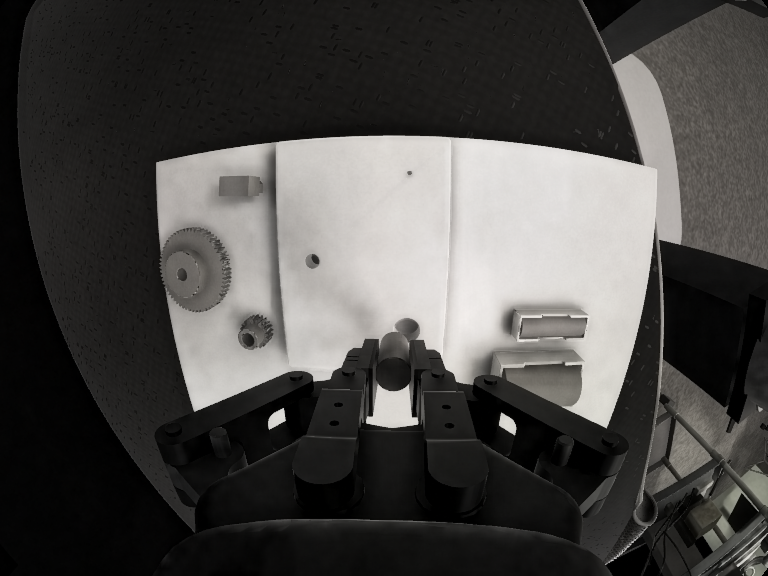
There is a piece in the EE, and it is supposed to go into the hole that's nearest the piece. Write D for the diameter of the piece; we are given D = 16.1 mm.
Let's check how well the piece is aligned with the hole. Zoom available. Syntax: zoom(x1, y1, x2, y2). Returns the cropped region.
zoom(340, 280, 490, 430)
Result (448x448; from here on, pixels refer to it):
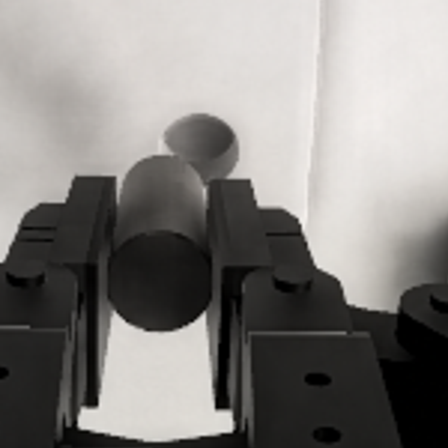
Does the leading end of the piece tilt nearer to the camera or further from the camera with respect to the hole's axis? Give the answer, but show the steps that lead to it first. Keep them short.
If it were straight, the piece would be seen about 25° from end-on
It's seen about 15° from end-on
Its back end leans 25 - 15 = 10° nearer to the camera, so its leading end points further from the camera
Answer: further
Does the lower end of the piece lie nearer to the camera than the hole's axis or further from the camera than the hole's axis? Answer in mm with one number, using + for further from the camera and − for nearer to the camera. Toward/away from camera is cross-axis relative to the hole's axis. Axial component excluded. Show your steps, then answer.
Leading end at (162, 194), hole at (198, 151)
Gap along the axis ≈ 19.3 mm
Pushed straight in, it lands at (165, 155)
Its miss has a component of 5.9 px further from the camera
Scale that way ≈ 4.35 px/mm
Offset = 5.9 / 4.35 = 1.4 mm
Answer: 1.4
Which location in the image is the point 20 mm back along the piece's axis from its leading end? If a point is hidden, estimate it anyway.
(161, 224)
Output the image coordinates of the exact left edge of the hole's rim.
(158, 149)
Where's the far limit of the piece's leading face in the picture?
(160, 233)
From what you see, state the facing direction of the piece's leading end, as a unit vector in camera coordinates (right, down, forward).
[0.04, -0.09, 0.99]
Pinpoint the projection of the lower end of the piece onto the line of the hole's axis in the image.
(198, 189)
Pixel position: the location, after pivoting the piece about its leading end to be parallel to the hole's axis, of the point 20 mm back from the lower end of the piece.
(157, 242)
